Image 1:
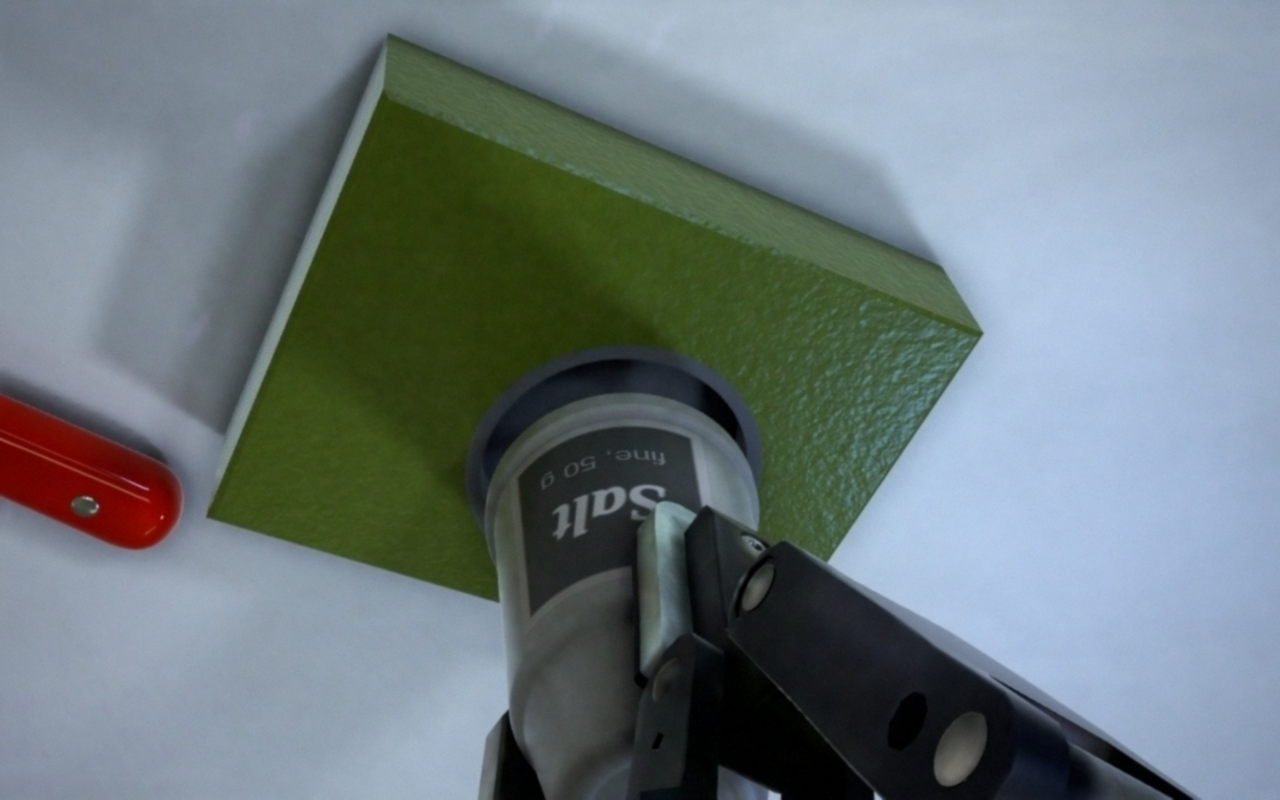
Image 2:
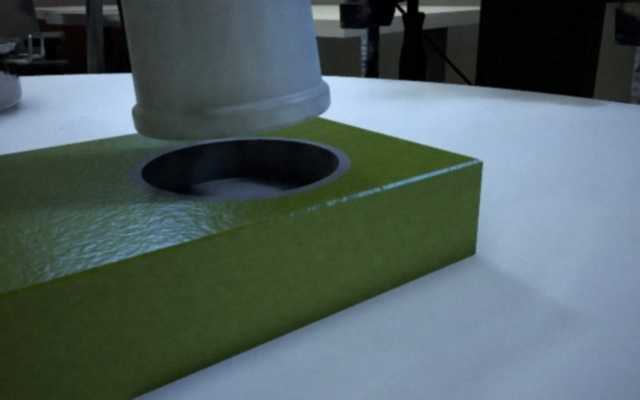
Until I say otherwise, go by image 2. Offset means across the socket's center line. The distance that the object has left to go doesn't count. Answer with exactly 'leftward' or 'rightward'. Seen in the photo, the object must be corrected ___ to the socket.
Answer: rightward
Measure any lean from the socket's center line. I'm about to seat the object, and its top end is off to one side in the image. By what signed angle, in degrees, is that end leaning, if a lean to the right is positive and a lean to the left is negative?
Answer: -4°
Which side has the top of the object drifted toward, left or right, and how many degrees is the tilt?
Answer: Left, 4°
